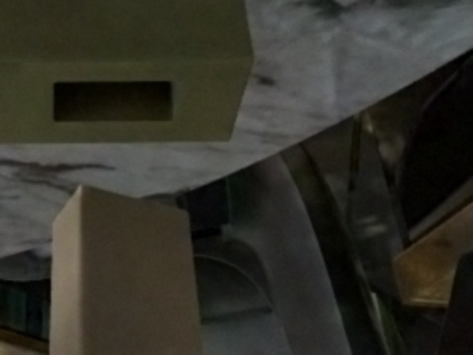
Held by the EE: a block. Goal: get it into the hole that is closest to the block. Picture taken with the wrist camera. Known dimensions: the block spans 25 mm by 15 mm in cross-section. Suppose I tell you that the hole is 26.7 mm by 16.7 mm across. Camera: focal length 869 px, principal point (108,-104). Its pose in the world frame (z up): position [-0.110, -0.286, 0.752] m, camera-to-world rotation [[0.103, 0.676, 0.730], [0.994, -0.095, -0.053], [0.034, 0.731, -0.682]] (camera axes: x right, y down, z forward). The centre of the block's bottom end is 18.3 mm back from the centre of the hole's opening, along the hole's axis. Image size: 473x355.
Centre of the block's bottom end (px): (120,215)
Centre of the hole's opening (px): (115,102)
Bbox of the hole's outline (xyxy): [53, 81, 182, 122]
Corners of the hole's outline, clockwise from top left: (53,81), (182,81), (174,120), (53,122)
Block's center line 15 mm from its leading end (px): (123,283)
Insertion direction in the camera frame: [-0.03, -0.73, 0.68]
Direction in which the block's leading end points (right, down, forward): [-0.02, -0.61, 0.80]
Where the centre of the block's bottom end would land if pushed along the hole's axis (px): (116,135)

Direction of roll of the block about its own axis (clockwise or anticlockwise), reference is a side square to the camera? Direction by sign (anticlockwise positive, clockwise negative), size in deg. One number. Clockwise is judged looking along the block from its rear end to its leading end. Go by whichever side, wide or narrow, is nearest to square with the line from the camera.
-26

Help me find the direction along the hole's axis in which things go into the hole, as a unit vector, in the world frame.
[0.00, 0.00, -1.00]

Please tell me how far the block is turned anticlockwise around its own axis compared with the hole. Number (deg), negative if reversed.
-23

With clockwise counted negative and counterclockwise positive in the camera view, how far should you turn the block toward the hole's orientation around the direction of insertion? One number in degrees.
+23°

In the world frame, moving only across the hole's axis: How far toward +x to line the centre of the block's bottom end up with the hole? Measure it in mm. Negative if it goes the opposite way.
-14.7

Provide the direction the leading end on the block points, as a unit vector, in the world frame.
[0.17, -0.01, -0.99]

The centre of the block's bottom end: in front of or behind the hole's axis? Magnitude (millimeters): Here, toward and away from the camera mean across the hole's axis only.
14.8 mm behind

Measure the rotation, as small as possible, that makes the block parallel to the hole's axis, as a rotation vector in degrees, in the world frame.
[0, 10, 0]

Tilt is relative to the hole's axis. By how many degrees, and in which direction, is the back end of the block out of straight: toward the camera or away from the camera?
10°, toward the camera

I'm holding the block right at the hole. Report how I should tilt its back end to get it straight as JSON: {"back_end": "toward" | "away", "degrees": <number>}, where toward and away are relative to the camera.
{"back_end": "away", "degrees": 10}
